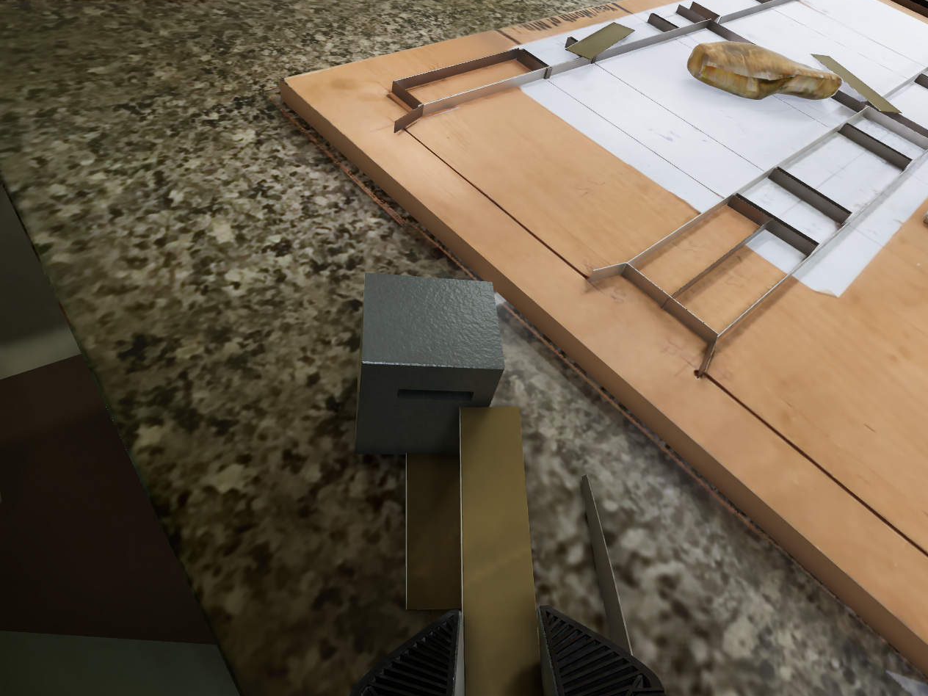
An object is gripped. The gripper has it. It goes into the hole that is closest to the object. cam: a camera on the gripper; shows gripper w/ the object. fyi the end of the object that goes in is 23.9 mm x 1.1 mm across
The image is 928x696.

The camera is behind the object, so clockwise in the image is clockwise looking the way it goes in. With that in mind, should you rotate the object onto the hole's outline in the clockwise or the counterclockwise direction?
Rotate it in the clockwise direction.
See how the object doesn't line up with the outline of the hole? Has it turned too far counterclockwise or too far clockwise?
counterclockwise
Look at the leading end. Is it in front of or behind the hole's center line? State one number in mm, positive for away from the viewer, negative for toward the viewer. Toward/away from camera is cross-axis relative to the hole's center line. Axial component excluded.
9.5
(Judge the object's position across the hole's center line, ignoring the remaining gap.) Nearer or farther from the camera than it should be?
farther
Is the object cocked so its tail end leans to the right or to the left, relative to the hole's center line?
left
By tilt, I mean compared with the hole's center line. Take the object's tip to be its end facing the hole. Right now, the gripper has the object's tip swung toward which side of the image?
Right
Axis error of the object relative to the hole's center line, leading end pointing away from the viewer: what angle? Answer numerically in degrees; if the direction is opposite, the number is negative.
0
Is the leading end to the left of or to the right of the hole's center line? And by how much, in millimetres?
20.5 mm right
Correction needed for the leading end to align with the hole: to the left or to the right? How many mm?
20.5 mm left
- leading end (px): [489, 407]
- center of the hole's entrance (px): [435, 395]
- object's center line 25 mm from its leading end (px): [491, 465]
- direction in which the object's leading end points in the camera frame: [-0.02, -0.79, 0.61]
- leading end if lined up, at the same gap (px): [435, 399]
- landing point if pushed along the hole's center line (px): [488, 403]
